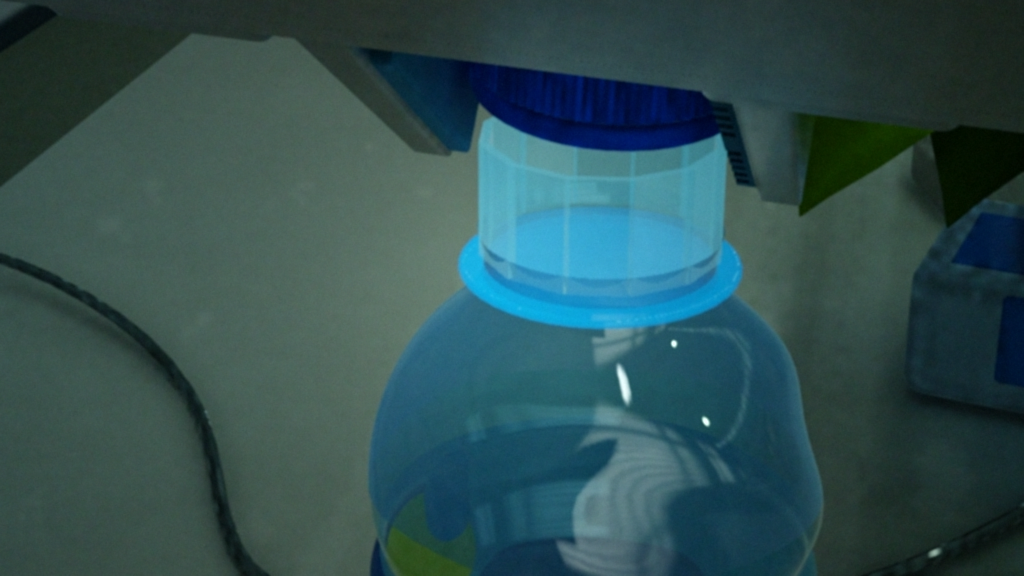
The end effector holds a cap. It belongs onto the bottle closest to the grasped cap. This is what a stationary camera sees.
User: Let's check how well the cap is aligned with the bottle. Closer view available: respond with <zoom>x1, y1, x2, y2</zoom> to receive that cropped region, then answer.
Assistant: <zoom>340, 0, 870, 530</zoom>
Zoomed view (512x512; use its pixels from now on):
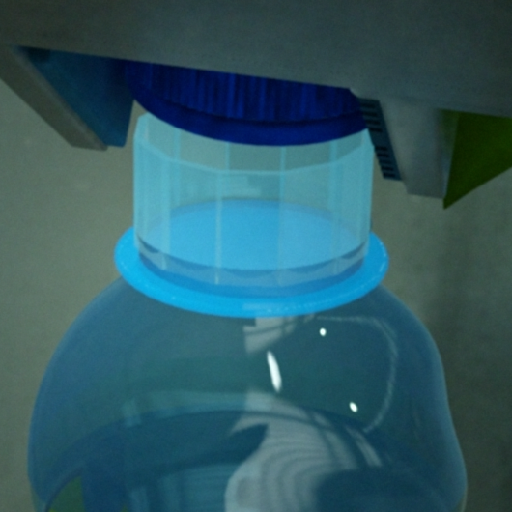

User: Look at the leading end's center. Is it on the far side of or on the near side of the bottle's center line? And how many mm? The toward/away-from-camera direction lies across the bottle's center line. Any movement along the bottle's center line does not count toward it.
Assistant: Far side, 4.9 mm

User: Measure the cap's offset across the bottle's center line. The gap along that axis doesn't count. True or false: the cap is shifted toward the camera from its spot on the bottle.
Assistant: False

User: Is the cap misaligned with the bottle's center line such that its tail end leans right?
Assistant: Yes

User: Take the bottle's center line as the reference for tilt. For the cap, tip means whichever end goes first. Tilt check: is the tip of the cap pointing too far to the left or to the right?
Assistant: left

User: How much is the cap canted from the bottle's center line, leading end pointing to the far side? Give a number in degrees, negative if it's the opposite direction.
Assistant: 7.4

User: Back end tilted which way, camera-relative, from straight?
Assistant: Toward the camera.

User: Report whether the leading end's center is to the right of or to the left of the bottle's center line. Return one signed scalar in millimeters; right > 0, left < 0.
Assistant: 1.0

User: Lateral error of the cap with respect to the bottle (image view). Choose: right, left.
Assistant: Right

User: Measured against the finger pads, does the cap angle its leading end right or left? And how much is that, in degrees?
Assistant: Can't tell exactly from this view: somewhere between 27.0° left and 14.0° right. A closer look or another angle would help.
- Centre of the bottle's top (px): x=253, y=130
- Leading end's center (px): x=261, y=84
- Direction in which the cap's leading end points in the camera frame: [-0.04, 0.84, 0.53]
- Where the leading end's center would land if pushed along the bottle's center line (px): x=260, y=119
